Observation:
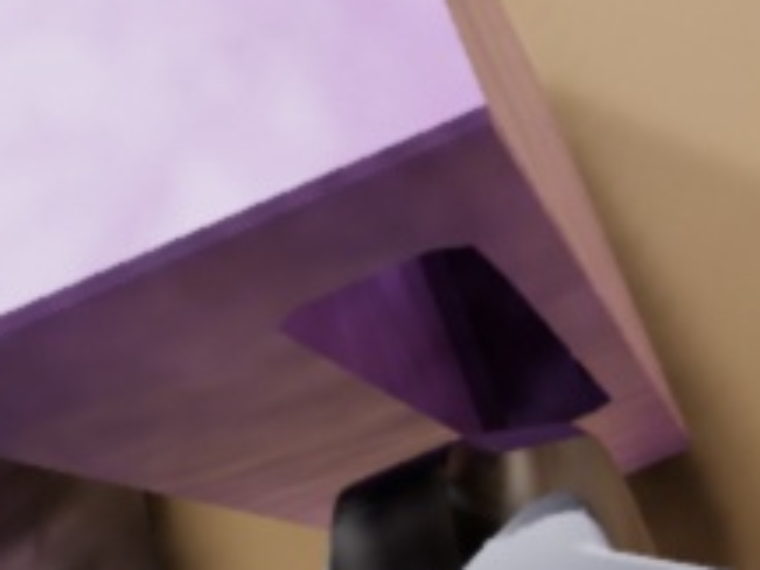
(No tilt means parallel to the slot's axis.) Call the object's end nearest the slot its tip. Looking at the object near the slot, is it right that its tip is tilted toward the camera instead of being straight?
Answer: Yes
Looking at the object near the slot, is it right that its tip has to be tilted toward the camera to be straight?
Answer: No
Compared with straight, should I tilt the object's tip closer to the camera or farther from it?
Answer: Farther from the camera.
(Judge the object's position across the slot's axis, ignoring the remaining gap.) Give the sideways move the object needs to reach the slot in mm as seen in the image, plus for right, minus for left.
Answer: +3 mm
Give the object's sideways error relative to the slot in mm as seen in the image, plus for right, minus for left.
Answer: -3 mm
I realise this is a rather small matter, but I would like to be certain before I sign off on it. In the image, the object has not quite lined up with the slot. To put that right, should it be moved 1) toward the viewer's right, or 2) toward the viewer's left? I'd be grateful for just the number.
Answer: 1
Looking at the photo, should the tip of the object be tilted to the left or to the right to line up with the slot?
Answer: To the right.
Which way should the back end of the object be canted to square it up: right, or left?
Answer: It should be canted left.
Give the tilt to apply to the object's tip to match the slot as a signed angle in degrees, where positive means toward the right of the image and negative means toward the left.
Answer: +2°
